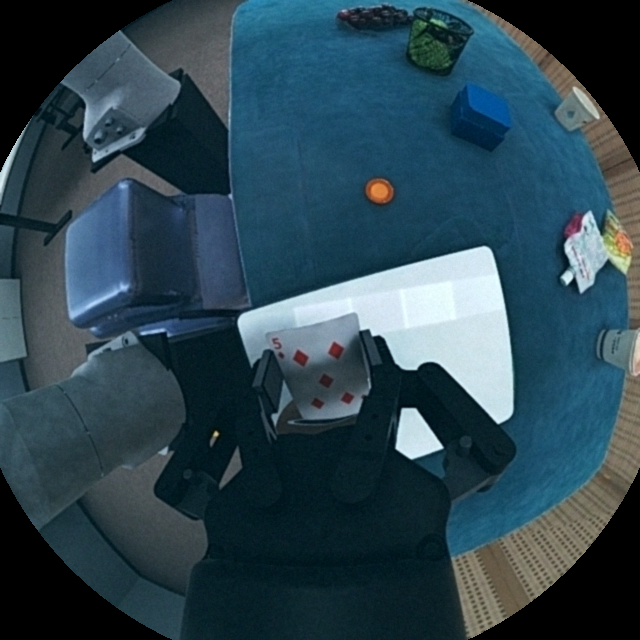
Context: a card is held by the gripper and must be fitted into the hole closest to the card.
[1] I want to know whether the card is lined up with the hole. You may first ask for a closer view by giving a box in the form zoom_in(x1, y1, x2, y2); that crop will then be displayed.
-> zoom_in(280, 270, 460, 450)
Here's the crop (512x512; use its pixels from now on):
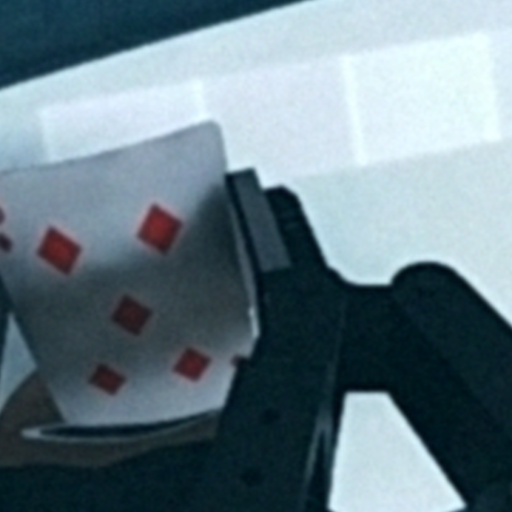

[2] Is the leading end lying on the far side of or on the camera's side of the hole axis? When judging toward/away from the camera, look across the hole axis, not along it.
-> camera's side

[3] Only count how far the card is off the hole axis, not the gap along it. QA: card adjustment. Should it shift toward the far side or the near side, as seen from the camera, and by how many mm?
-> Far side, 6.2 mm

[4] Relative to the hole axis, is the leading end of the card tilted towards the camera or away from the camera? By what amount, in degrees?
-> away, 4°

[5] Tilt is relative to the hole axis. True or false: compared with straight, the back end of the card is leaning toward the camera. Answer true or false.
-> true

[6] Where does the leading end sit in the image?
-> (164,416)

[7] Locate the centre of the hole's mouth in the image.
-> (136,426)

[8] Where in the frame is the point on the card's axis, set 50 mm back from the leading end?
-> (125,288)

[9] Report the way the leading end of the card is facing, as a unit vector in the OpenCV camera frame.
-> [0.22, 0.84, 0.49]

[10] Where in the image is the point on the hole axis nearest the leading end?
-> (130,410)

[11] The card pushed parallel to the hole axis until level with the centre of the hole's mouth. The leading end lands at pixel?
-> (168,433)
